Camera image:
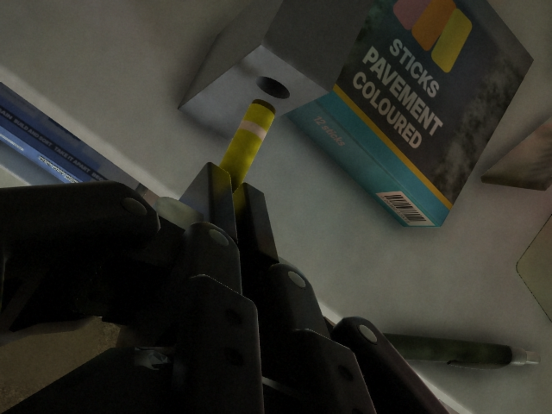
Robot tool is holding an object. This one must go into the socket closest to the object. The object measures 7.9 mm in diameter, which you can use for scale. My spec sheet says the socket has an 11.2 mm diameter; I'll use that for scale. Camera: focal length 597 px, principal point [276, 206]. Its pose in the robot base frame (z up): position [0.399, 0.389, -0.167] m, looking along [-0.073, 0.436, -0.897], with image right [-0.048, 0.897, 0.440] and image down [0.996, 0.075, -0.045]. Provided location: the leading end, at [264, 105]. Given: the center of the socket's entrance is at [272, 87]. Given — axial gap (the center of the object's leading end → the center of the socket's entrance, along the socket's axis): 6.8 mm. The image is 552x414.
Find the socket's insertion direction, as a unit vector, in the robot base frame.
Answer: [-0.91, 0.41, 0.00]
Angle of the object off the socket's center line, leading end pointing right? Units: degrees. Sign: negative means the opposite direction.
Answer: 0.0
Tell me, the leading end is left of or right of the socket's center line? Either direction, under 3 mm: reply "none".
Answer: none
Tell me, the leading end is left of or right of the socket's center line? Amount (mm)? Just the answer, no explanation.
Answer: 0 mm
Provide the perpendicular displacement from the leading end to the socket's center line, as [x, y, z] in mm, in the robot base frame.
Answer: [0.1, 0.2, -1.8]
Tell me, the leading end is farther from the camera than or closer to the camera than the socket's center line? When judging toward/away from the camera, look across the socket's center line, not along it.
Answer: closer
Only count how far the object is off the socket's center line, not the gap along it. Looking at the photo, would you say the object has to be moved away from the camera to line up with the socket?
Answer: Yes
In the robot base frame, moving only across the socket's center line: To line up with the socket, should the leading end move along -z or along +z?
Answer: -z
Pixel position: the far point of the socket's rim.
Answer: [269, 94]
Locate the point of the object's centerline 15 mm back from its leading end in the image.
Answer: [242, 149]
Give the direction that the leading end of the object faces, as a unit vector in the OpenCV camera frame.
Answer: [0.41, -0.88, 0.25]
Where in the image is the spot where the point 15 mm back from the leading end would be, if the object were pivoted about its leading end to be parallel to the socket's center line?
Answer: [242, 149]
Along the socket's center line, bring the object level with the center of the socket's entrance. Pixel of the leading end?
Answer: [274, 86]
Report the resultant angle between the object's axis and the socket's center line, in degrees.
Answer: 0.4
